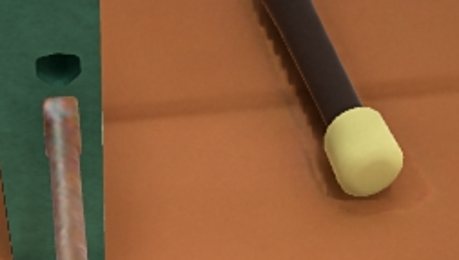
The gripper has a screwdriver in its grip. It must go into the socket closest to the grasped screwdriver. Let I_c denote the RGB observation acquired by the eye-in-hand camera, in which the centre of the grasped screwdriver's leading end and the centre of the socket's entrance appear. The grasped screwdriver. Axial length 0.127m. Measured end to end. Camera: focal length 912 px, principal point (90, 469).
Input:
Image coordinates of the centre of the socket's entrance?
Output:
(58, 70)
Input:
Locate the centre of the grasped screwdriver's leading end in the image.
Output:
(60, 101)
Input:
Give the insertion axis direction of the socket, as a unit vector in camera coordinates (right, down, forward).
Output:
[-0.07, -0.86, 0.50]
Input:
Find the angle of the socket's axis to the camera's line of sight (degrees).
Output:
36°
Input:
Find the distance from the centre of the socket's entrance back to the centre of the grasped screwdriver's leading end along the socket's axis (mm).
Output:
9.6 mm
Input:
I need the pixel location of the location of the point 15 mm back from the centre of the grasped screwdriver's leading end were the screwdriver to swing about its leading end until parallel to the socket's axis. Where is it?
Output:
(65, 173)
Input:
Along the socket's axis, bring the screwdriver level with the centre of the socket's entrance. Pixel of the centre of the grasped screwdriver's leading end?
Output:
(56, 60)
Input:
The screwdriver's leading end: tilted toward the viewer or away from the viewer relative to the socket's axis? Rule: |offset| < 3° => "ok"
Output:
toward
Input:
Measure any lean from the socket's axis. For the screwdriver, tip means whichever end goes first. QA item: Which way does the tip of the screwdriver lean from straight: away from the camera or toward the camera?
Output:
The tip leans 5° toward the camera.
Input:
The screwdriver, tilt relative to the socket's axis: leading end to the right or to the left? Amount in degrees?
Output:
0°
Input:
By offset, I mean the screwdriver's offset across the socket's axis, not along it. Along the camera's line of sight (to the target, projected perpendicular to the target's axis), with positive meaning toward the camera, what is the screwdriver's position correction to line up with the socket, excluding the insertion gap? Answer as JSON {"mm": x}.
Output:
{"mm": -1.8}
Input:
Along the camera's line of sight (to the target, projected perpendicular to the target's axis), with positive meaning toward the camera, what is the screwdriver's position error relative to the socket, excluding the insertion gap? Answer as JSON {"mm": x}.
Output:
{"mm": 1.8}
